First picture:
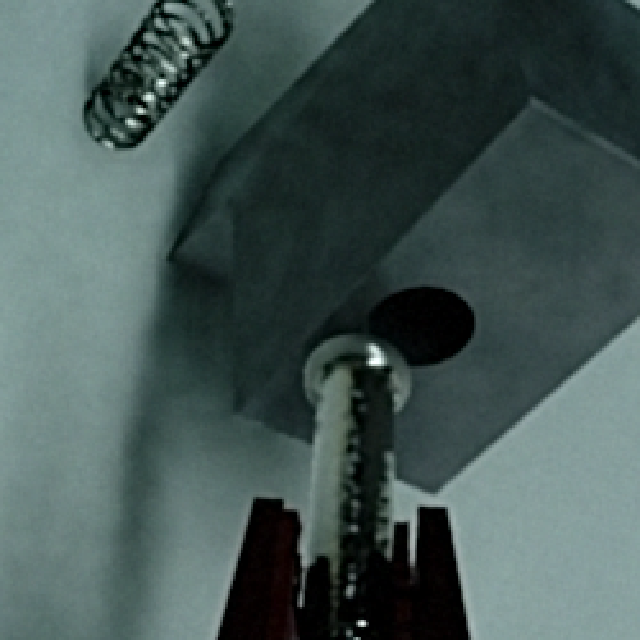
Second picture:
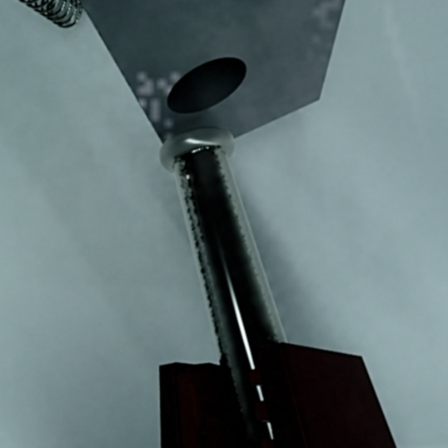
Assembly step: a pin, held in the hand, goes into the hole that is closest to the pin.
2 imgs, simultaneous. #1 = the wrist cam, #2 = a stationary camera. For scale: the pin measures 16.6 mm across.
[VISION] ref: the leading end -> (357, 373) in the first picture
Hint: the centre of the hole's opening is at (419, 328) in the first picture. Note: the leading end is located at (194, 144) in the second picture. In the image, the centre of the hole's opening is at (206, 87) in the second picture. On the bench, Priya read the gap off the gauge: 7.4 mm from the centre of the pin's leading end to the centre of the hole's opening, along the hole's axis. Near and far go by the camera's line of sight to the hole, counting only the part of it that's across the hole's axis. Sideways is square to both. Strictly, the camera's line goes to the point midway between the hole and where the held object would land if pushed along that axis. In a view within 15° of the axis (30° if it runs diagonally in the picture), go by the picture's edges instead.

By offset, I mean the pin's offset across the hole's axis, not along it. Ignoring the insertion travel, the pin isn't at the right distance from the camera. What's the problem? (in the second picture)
It's too far from the camera.
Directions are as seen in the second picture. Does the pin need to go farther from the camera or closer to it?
Closer to the camera, by 7.3 mm.
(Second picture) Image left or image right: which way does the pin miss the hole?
Image left
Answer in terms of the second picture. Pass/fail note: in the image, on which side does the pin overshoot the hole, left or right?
Left
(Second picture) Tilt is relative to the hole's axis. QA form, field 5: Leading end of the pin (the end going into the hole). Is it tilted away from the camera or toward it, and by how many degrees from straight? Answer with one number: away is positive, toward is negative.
4°
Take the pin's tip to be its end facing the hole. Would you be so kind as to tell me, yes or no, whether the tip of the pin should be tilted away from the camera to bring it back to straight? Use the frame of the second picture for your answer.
No
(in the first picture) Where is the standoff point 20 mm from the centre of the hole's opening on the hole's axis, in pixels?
(433, 420)
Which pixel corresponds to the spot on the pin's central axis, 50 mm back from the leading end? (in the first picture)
(347, 614)
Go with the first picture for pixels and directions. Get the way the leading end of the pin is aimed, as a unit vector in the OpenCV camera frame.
[0.07, -0.58, 0.81]
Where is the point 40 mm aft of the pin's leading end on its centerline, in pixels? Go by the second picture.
(251, 348)
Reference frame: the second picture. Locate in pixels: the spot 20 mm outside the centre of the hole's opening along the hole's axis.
(252, 168)
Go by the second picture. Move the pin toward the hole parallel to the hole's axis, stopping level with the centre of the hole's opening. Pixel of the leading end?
(181, 118)
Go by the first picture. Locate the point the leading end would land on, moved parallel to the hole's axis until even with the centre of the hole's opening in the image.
(354, 340)
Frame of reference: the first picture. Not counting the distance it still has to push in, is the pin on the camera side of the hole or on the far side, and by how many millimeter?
On the far side, 0.9 mm.
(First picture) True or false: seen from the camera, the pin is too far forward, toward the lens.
False
